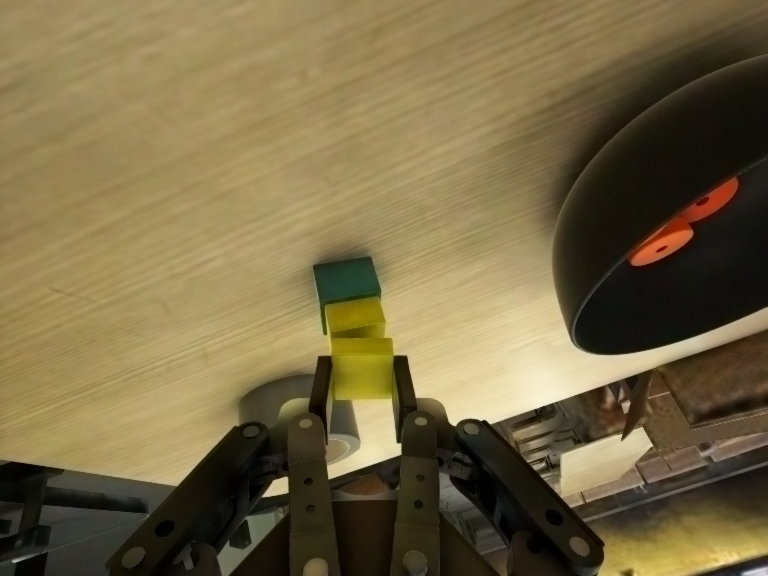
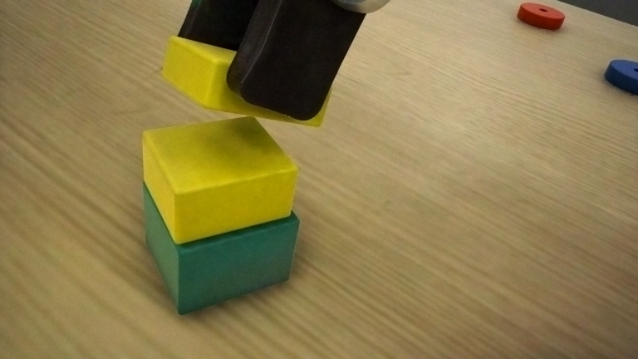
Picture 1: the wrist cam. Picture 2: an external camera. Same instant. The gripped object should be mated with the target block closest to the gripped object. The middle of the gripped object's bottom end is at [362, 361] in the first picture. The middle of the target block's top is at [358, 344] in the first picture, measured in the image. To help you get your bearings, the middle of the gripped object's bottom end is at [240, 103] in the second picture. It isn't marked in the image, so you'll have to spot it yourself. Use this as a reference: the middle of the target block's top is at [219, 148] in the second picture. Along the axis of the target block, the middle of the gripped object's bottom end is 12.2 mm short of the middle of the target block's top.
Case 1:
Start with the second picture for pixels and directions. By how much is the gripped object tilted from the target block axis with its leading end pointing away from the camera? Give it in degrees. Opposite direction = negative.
-18.6
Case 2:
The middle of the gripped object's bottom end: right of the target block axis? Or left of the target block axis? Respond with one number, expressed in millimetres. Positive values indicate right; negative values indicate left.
4.3
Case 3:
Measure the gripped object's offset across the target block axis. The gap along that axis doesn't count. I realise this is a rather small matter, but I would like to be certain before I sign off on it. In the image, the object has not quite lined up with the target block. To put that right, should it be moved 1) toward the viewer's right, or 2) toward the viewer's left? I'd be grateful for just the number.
2
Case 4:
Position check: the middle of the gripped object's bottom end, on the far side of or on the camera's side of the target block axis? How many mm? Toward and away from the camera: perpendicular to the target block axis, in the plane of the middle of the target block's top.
2.4 mm to the far side
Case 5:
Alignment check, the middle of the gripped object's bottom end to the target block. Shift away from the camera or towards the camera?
towards
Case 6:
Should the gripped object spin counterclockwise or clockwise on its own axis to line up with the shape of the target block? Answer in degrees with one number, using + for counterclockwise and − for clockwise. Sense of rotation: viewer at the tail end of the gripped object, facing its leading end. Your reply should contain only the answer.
0.1
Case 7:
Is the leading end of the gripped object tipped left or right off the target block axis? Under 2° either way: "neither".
left
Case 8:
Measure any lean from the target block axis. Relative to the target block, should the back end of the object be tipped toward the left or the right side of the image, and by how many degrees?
Toward the left side, 9.8 degrees
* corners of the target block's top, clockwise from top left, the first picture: [329, 332], [387, 322], [383, 353], [332, 363]
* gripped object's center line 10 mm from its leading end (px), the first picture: [362, 376]
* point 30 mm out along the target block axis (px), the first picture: [371, 399]
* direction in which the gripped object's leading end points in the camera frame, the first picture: [-0.04, -0.60, 0.80]
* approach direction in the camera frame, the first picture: [-0.24, -0.79, 0.56]
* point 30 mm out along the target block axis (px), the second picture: [226, 36]
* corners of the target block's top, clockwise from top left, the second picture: [140, 129], [254, 113], [300, 167], [175, 193]
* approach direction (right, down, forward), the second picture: [-0.16, 0.80, 0.58]
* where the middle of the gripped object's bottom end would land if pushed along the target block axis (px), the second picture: [237, 144]
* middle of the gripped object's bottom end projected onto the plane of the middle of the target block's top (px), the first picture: [357, 339]
